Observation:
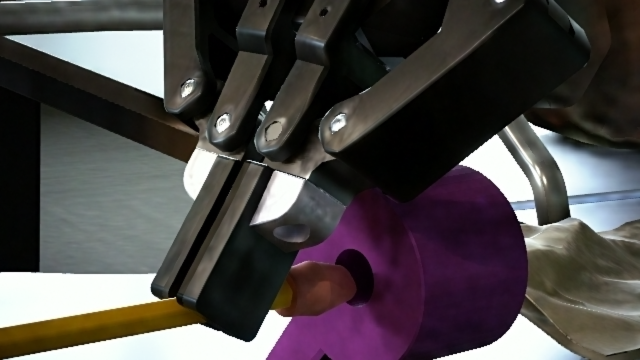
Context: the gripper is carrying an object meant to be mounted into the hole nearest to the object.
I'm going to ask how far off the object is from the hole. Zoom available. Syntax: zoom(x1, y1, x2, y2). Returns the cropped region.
zoom(270, 200, 430, 360)
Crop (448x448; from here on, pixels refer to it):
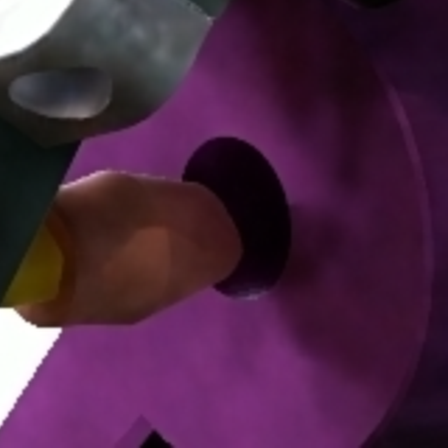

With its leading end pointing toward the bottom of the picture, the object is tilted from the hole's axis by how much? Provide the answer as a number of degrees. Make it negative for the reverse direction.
+1

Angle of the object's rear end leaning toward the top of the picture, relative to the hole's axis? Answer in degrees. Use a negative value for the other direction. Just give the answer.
+1

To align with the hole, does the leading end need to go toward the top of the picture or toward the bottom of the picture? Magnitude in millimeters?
0.8 mm up

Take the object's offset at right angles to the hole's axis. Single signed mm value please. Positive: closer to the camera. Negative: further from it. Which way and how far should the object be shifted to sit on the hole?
-1.4

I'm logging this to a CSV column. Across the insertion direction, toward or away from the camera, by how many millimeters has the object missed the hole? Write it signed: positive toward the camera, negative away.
1.4
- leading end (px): (224, 228)
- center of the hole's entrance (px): (234, 218)
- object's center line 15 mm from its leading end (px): (97, 251)
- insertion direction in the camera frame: [0.74, -0.12, 0.66]
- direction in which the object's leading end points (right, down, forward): [0.74, -0.10, 0.66]
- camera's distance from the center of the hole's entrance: 50.1 cm
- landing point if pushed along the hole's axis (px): (246, 224)
